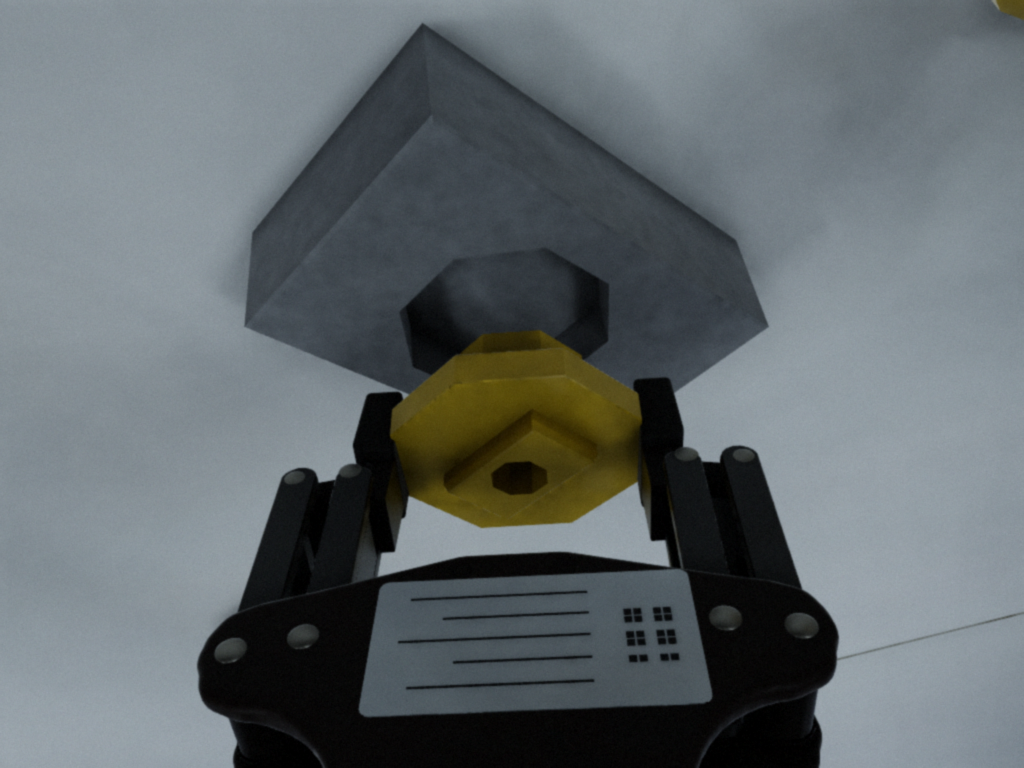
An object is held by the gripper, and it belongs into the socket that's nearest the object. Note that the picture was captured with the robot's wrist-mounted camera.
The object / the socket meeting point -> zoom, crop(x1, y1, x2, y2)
crop(330, 90, 760, 520)
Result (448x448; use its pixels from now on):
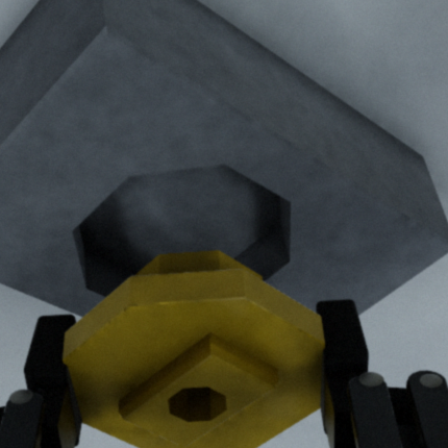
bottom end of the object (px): (194, 299)
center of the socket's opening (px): (185, 246)
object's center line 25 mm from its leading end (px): (197, 398)
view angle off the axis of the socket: 48°
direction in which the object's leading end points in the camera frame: [-0.02, -0.75, 0.66]
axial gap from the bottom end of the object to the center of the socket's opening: 17 mm
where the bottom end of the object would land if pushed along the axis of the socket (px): (185, 239)
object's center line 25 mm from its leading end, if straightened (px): (209, 401)
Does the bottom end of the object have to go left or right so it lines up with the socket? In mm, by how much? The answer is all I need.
0 mm
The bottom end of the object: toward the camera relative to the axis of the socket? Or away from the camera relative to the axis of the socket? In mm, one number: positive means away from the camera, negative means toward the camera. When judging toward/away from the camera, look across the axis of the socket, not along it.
-2
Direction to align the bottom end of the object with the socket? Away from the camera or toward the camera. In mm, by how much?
away, 2 mm
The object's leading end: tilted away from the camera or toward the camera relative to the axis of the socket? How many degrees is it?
away, 4°
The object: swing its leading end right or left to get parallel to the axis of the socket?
left
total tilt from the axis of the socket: 6°
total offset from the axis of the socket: 3 mm
